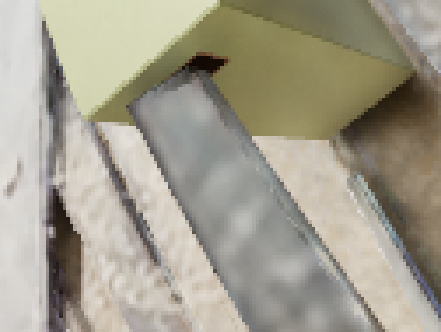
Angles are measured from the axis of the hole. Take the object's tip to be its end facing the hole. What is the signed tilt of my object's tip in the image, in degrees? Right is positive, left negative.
-5°
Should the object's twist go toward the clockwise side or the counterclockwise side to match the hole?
counterclockwise
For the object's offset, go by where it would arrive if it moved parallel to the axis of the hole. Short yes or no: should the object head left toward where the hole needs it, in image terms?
No
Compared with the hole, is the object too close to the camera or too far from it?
Too close
